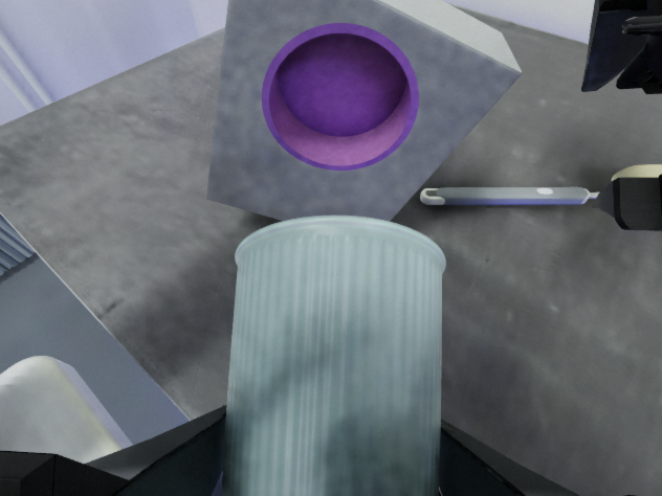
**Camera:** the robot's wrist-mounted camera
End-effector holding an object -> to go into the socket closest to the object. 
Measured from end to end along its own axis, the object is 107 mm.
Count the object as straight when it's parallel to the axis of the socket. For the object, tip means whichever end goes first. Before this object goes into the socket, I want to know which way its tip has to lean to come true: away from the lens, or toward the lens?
Away from the lens
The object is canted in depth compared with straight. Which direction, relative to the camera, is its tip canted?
Toward the camera
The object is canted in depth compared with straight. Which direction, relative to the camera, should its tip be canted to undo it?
Away from the camera
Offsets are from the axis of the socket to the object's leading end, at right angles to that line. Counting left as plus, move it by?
4.9 mm
